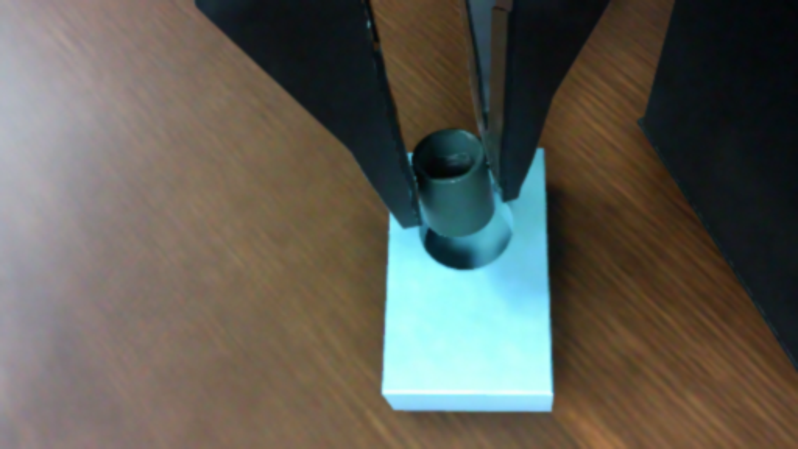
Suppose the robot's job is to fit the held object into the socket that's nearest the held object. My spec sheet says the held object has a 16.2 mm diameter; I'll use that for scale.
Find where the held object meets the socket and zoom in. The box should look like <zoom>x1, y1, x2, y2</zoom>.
<zoom>380, 110, 580, 310</zoom>
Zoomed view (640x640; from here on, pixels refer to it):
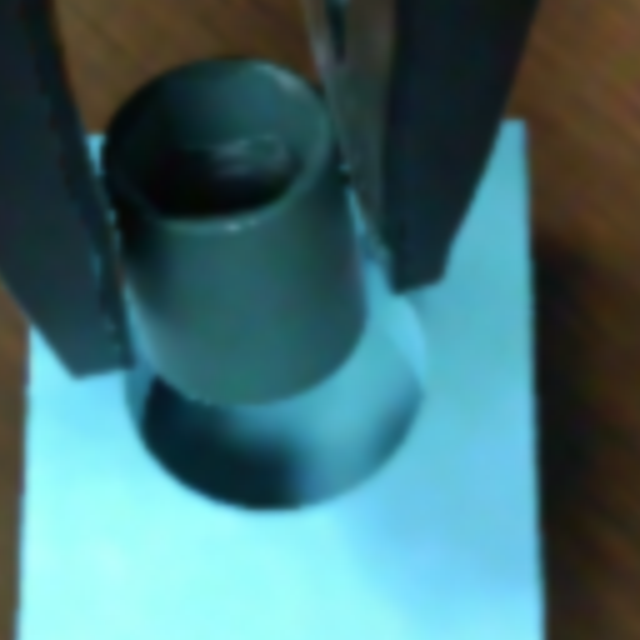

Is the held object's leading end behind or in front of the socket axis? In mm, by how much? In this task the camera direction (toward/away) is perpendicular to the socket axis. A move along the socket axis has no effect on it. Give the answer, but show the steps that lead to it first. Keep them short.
Bottom at (254, 320), socket at (273, 368)
Gap along the axis ≈ 3.3 mm
Pushed straight in, it lands at (257, 339)
Its miss has a component of 31.0 px away from the viewer
Scale that way ≈ 12.88 px/mm
Offset = 31.0 / 12.88 = 2.4 mm
Answer: 2.4 mm behind

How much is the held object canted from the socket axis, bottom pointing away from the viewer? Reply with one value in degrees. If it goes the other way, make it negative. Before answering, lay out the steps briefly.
Bottom at (254, 320)
10 mm back along its center line: (235, 226)
If it were straight, that would be at (243, 258)
The difference has a component of 35.1 px away from the viewer
At about 13.4 px/mm, that's 35.1 / 13.4 = 2.6 mm
Its upper end leans asin(2.6 / 10) = 15° that way, so its bottom points toward the viewer
Answer: -15
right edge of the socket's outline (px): (424, 341)
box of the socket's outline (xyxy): [123, 231, 425, 511]
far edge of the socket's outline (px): (249, 234)
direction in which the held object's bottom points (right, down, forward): [0.18, 0.62, 0.77]
